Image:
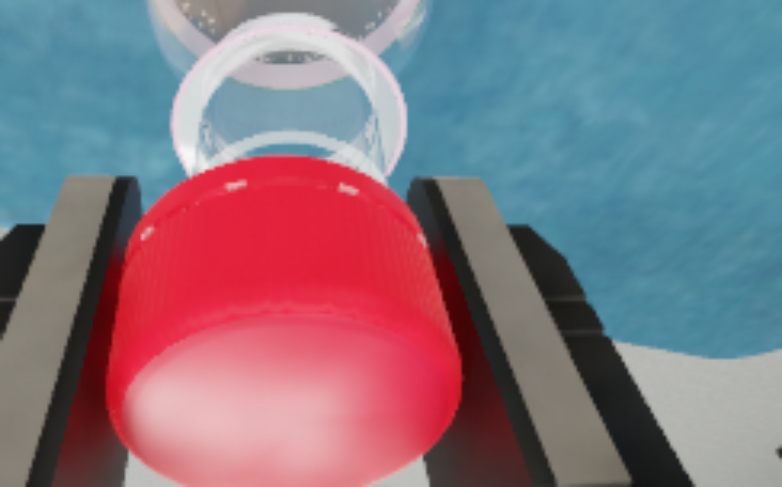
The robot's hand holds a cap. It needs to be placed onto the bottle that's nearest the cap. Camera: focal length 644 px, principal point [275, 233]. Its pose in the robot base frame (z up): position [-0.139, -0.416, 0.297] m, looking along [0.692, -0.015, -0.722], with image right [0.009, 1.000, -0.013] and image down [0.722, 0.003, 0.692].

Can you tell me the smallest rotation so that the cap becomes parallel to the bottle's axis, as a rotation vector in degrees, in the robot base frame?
[3, 3, 0]
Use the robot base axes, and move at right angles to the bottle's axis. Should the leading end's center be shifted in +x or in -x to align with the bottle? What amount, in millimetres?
+x, 4 mm
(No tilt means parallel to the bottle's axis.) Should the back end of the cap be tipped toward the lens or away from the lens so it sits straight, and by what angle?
Away from the lens, 3°
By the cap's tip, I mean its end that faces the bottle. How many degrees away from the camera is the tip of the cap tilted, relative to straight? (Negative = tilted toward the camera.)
3°
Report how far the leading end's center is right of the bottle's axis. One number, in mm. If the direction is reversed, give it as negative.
-1
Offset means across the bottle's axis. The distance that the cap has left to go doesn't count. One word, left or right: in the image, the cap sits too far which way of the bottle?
left
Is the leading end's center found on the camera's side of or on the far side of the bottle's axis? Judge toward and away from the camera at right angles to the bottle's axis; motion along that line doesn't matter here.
Camera's side
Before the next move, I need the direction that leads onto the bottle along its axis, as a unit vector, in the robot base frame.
[0.00, 0.00, -1.00]
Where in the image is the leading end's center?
[277, 279]
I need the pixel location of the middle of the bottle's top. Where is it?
[289, 214]
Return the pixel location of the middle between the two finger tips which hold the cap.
[275, 277]
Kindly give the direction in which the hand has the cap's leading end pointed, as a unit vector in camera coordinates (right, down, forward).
[-0.05, -0.65, 0.76]
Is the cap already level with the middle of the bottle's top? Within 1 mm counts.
No
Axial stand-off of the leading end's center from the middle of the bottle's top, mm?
14 mm
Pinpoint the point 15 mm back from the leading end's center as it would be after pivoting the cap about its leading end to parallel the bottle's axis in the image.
[275, 409]
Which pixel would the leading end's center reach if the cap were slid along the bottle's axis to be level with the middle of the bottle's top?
[278, 188]
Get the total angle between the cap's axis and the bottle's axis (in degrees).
5°
